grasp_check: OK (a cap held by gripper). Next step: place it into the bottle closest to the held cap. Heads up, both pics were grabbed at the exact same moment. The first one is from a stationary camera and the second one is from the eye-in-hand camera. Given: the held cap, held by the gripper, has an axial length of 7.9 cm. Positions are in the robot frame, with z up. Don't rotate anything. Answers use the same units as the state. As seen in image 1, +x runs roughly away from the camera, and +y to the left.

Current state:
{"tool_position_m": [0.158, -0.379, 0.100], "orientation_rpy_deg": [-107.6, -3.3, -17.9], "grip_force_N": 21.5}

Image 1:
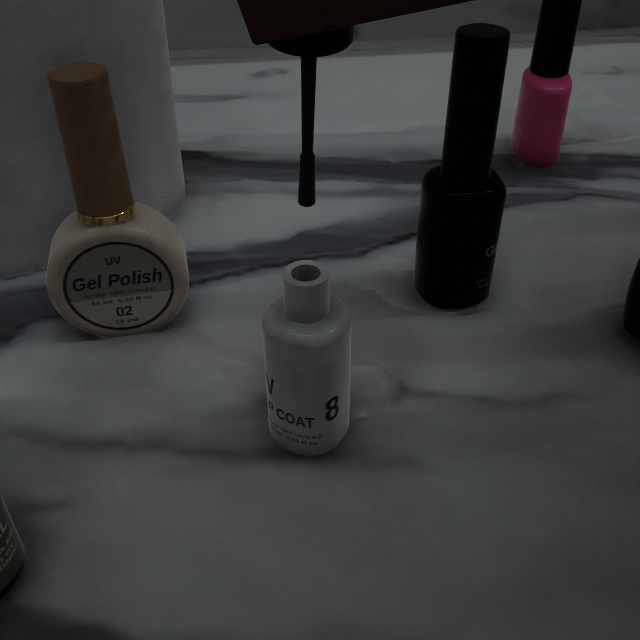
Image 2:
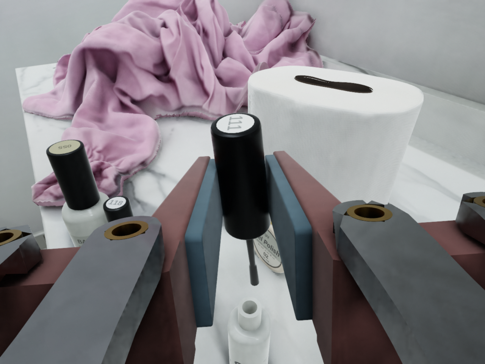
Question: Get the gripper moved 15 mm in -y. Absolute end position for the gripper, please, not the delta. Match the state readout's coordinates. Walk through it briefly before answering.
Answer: Now at [0.158, -0.379, 0.100]
Move by [0.000, -0.015, 0.000]
x: 0.158 + 0.000 = 0.158
y: -0.379 - 0.015 = -0.394
z: 0.100 + 0.000 = 0.100
Final answer: [0.158, -0.394, 0.100]

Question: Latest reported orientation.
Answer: [-107.6, -3.3, -17.9]

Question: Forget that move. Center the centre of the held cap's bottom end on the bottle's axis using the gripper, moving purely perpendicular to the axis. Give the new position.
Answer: [0.156, -0.379, 0.100]
